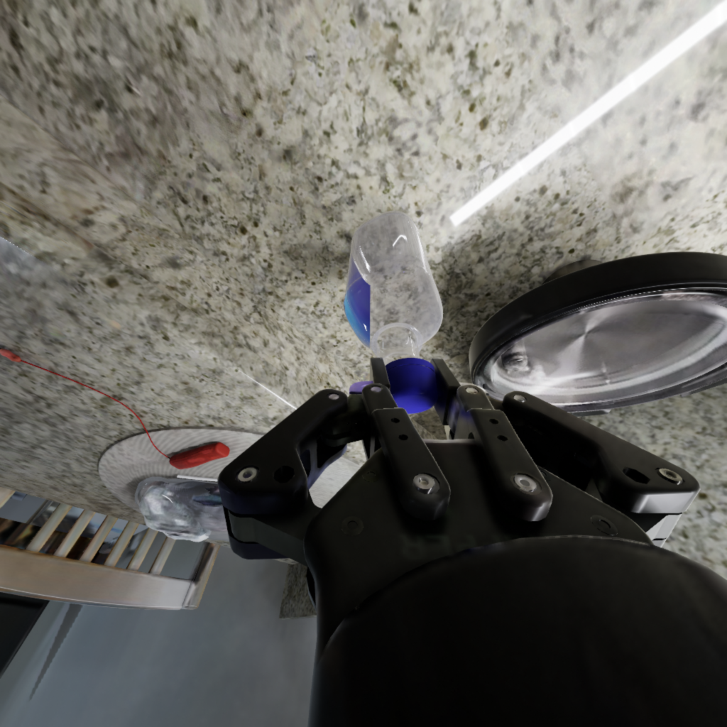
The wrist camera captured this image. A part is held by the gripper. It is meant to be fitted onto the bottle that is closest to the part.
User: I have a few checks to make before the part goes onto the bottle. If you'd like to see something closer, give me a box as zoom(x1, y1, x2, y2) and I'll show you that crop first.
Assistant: zoom(350, 330, 450, 430)
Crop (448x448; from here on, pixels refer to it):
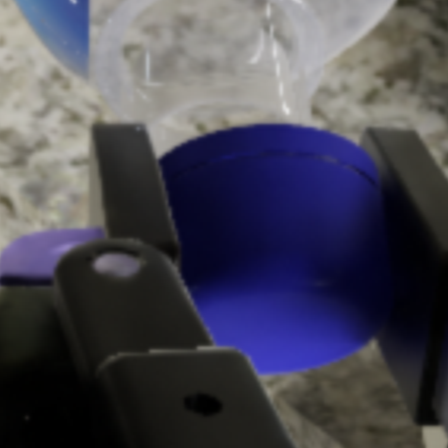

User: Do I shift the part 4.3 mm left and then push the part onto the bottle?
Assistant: No. Tilt the part's back end 13° to the near side, pivoting on its leading end. Then make that move, and slide it straight on.
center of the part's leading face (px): x=256, y=189
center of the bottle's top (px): x=219, y=165
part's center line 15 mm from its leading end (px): x=267, y=296
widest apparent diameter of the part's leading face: 241 px
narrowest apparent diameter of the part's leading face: 123 px
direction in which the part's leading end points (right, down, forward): [0.00, -0.84, 0.55]
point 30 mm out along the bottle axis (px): x=237, y=353
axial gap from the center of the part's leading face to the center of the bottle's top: 4.7 mm
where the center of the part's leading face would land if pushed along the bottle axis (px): x=253, y=163
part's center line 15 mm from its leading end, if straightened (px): x=268, y=280
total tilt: 14°
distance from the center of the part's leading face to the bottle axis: 4.4 mm
